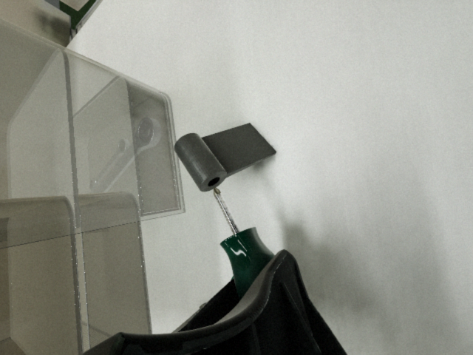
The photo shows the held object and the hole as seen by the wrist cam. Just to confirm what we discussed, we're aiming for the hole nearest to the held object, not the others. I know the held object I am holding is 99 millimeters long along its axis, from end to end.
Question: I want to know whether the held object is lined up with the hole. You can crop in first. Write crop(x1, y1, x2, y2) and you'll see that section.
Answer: crop(160, 140, 260, 240)
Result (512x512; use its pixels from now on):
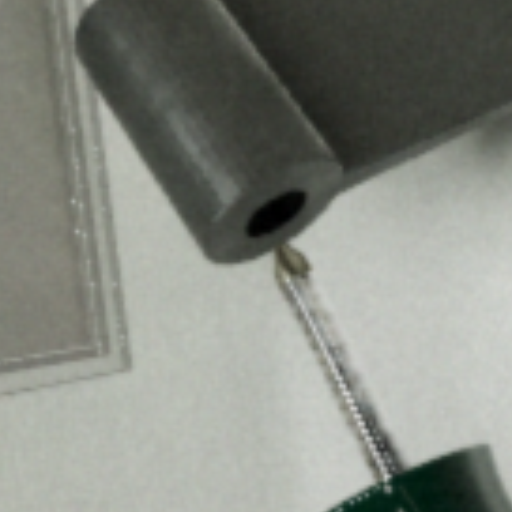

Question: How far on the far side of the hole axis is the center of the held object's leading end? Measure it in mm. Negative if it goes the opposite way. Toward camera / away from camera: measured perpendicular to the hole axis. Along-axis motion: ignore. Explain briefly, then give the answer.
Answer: Leading end at [279, 246], hole at [276, 214]
Gap along the axis ≈ 2.2 mm
Pushed straight in, it lands at [272, 235]
Its miss has a component of 15.3 px further from the camera
Scale that way ≈ 2.57 px/mm
Offset = 15.3 / 2.57 = 6.0 mm
=> +6.0

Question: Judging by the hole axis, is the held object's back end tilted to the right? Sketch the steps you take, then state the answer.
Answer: Leading end at [279, 246]
30 mm back along its center line: [364, 419]
If it were straight, that would be at [387, 403]
The difference has a component of 28.2 px to the left
At about 6.92 px/mm, that's 28.2 / 6.92 = 4.1 mm
Its back end leans asin(4.1 / 30) = 8° that way, so its leading end points to the right
=> no

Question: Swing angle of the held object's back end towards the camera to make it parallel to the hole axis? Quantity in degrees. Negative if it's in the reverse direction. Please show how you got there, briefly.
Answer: If it were straight, the held object would be seen about 68° from end-on
It's seen about 70° from end-on
Its back end leans 70 - 68 = 2° further from the camera, so its leading end points nearer to the camera
=> +2

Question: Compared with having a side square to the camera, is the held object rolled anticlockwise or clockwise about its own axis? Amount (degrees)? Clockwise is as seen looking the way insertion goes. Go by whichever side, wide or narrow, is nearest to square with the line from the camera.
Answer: Hard to tell from this view: probably between 38° clockwise and 6° anticlockwise. A closer look or another angle would help.

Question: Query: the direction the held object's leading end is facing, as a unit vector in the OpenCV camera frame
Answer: [-0.45, -0.82, 0.34]
